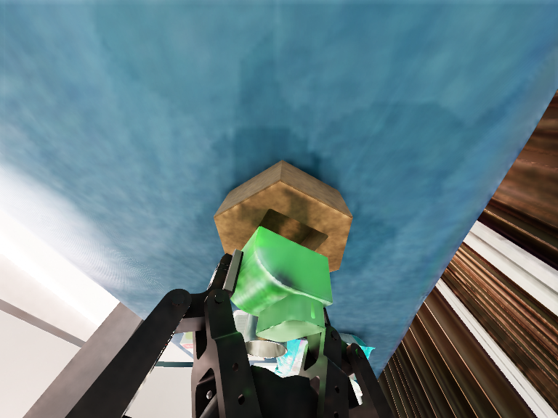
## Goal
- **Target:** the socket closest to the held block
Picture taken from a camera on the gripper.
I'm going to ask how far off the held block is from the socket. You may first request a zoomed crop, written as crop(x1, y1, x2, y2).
crop(150, 130, 360, 340)
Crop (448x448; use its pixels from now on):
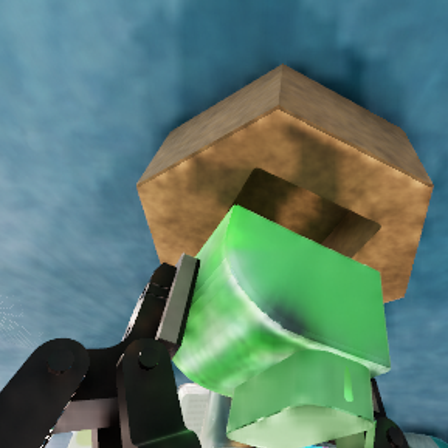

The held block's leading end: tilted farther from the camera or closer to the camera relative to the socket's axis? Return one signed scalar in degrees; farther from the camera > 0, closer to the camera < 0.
-7

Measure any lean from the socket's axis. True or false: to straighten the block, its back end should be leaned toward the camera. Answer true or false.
true

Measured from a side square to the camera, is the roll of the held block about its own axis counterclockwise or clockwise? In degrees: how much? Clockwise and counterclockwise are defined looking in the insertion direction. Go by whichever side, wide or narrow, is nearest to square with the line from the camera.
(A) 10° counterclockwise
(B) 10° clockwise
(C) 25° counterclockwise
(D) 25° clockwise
D

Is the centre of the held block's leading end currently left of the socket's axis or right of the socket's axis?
Left

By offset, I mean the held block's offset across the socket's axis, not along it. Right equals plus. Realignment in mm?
5.9 mm

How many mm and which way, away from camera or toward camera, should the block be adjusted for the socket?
3.3 mm away from the camera.

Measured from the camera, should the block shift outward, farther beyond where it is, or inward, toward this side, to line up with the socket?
Outward

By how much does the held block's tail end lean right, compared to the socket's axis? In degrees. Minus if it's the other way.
-3

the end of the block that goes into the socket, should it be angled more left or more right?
left

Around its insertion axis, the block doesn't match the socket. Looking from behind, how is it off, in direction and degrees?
Clockwise by 3°

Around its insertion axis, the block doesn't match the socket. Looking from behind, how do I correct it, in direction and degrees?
Counter-clockwise by 3°

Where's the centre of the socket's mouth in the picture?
(283, 247)

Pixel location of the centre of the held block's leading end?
(267, 279)

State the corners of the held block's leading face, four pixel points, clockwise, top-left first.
(236, 201), (381, 270), (288, 331), (171, 286)

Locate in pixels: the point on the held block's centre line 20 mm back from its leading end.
(260, 326)

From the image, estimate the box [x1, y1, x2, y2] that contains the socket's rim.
[194, 166, 383, 307]

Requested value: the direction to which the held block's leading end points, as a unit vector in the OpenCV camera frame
[0.11, -0.64, 0.76]

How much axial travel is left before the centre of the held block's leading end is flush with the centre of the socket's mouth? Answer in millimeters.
21.6 mm

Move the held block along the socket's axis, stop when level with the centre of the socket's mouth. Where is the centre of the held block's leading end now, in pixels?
(270, 241)

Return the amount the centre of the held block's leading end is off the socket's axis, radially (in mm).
6.7
